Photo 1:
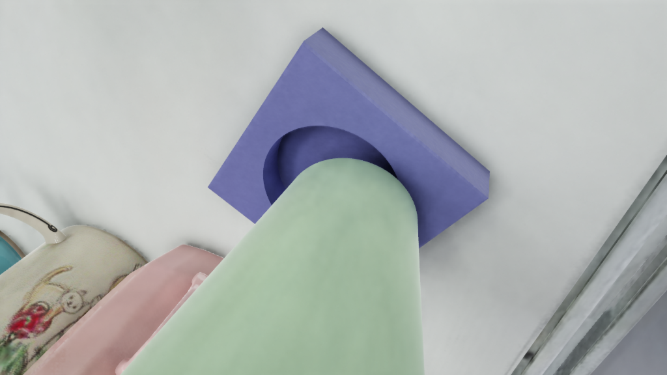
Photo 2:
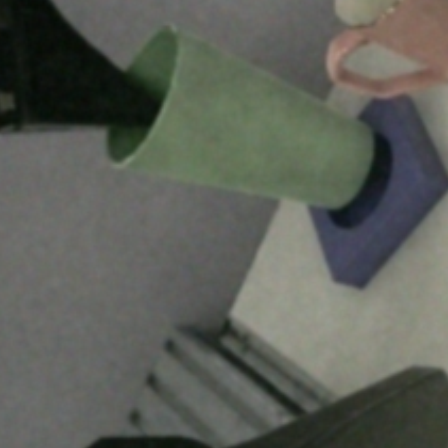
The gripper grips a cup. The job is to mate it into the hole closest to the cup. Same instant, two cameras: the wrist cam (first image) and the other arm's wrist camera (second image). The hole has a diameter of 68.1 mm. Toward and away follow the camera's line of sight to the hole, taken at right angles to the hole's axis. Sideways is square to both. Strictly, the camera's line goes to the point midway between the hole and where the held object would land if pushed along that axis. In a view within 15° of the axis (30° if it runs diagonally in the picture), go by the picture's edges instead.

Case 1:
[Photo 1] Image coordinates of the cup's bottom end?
(351, 213)
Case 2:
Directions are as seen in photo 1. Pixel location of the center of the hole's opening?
(329, 192)
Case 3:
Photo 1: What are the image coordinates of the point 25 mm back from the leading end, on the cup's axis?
(338, 248)
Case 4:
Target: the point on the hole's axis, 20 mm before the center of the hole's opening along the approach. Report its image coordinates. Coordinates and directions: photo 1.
(314, 217)
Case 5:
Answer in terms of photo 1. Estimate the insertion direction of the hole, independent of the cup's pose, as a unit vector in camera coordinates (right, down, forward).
[0.31, -0.53, 0.79]
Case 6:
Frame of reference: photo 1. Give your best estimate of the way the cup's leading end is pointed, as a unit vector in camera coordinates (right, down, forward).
[0.25, -0.53, 0.81]
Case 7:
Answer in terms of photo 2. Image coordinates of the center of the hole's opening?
(358, 180)
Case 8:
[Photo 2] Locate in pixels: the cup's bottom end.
(348, 166)
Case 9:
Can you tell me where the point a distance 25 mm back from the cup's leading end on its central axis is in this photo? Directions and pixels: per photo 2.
(313, 153)
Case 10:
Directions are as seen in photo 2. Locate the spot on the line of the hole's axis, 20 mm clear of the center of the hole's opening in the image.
(332, 170)
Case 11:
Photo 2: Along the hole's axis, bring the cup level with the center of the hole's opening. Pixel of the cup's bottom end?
(352, 167)
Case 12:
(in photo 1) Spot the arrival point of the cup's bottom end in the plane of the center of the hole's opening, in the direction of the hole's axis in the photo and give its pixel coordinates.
(353, 209)
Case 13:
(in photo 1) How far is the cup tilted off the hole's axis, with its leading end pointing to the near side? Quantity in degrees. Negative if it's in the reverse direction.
-2
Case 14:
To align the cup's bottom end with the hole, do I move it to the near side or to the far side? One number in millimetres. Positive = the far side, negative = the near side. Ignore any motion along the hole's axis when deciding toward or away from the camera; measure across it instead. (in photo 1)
-2
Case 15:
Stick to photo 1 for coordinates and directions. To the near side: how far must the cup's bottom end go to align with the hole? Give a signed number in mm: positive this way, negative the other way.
2
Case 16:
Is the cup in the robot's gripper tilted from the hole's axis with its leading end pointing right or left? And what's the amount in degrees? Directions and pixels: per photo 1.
3° left
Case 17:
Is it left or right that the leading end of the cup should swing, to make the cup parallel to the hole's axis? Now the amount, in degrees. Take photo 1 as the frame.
3° right
